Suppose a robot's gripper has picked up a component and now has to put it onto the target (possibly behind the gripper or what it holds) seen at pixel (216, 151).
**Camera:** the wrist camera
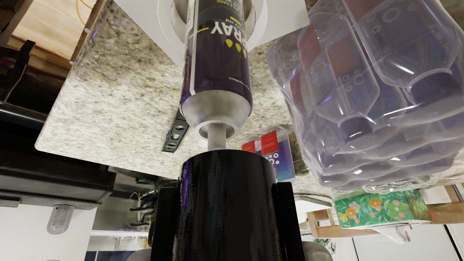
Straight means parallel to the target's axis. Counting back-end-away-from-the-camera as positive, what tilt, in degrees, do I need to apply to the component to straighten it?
10 degrees
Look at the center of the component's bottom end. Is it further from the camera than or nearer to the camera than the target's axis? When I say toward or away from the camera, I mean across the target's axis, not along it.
Nearer
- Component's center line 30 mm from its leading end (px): (227, 233)
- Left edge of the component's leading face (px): (179, 176)
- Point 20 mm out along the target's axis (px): (217, 181)
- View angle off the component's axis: 62 degrees
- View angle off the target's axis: 66 degrees
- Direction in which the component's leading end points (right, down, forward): [-0.02, -0.78, 0.63]
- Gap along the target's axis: 20.2 mm
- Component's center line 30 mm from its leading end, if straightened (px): (228, 235)
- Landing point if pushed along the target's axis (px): (226, 142)
